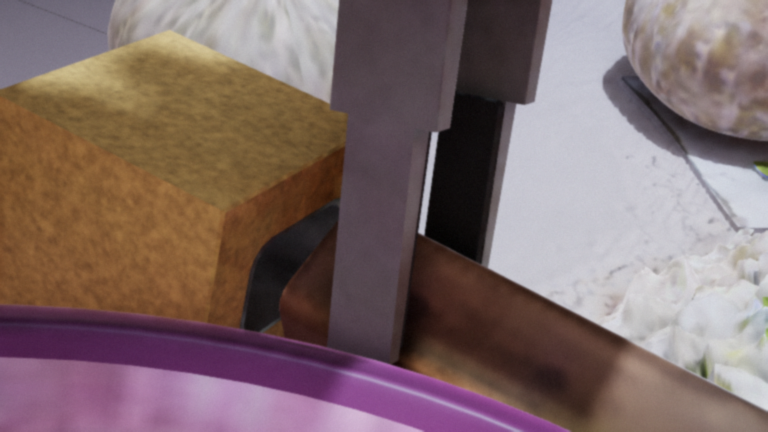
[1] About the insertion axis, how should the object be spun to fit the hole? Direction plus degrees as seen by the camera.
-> CW 27°

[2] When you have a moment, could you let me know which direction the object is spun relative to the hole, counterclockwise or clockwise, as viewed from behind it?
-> Counterclockwise

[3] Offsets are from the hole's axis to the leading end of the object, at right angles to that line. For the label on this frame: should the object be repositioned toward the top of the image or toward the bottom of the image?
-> Bottom

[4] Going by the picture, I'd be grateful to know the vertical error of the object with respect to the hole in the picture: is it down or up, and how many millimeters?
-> Up, 1.8 mm

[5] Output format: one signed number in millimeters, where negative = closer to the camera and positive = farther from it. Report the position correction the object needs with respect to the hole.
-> -1.8
